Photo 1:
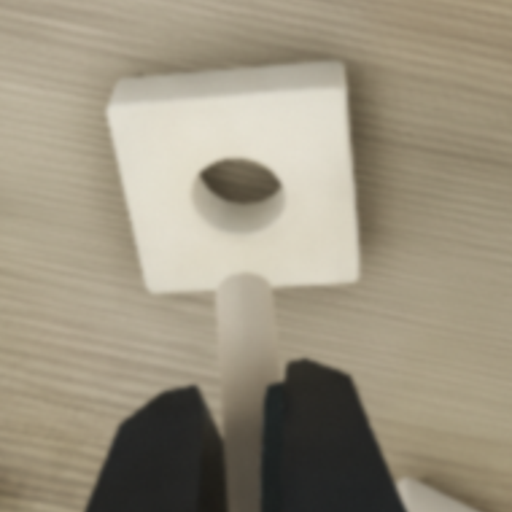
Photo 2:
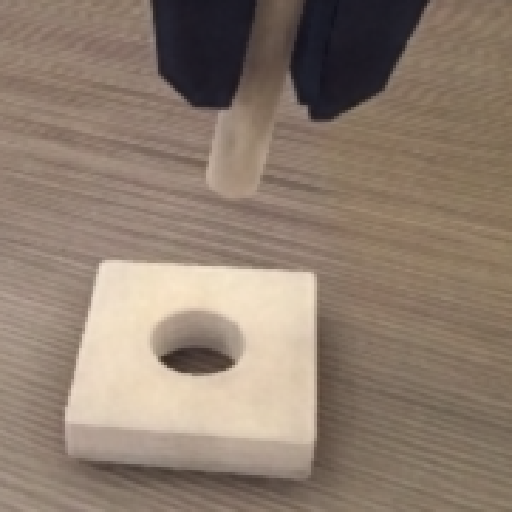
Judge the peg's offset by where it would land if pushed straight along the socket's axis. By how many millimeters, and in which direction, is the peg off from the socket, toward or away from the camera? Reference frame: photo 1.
6.6 mm toward the camera
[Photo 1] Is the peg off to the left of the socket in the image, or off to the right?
It's off to the right.
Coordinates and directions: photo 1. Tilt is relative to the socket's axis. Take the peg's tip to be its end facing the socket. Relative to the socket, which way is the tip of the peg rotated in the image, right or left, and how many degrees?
Left, 9 degrees
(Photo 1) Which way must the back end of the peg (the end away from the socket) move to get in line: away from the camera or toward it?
Toward it
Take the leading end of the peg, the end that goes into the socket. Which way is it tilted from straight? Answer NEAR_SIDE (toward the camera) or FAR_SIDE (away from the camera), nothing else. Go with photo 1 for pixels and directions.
NEAR_SIDE
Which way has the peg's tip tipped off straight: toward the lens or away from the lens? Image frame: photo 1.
Toward the lens, by 9°.
